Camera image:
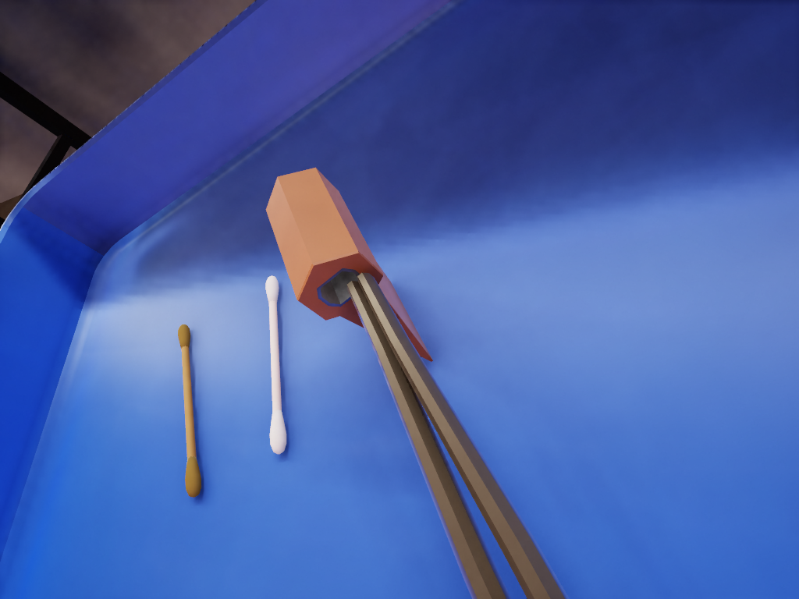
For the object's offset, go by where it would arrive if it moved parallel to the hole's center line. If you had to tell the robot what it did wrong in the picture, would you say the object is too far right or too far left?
I'd say it's too far right.

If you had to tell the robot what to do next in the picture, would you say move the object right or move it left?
I'd say move it left.

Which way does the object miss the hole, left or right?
right

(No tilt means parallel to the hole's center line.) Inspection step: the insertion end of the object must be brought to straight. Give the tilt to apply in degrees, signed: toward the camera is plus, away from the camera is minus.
-2°
